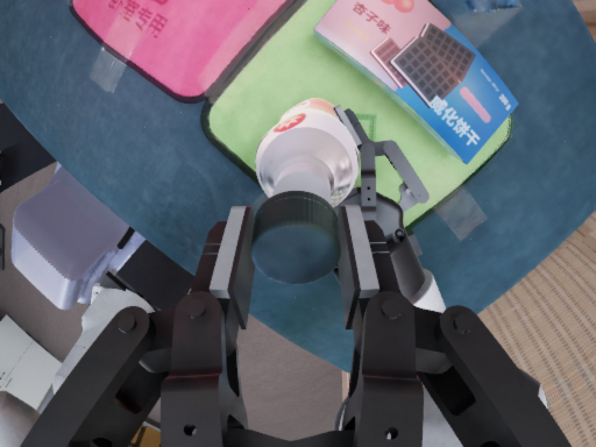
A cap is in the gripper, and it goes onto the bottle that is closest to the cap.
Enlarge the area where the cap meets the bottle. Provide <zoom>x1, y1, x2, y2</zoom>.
<zoom>190, 90, 360, 260</zoom>
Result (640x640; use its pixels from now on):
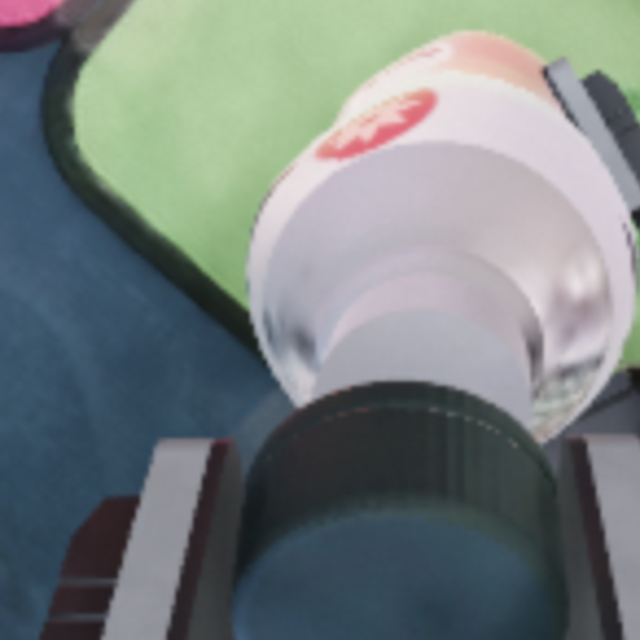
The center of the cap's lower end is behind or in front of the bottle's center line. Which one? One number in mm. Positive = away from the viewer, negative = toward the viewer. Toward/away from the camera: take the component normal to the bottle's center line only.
-1
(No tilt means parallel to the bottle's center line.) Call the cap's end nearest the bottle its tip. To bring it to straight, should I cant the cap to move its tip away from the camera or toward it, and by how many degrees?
Tip away from the camera, 10.5°
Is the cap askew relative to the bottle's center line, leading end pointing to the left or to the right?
left
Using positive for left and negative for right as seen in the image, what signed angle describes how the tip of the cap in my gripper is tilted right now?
5.0°
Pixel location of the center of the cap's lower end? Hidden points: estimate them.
[401, 508]
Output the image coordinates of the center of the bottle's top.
[421, 415]
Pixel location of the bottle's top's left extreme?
[310, 398]
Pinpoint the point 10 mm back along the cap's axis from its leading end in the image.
[400, 577]
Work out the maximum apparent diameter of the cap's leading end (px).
314
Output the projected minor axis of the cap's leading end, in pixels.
241
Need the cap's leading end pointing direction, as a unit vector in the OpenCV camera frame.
[0.01, -0.64, 0.77]
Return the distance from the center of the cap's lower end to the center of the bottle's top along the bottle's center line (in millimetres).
25
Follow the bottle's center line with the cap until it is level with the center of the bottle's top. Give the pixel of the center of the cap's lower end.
[416, 410]
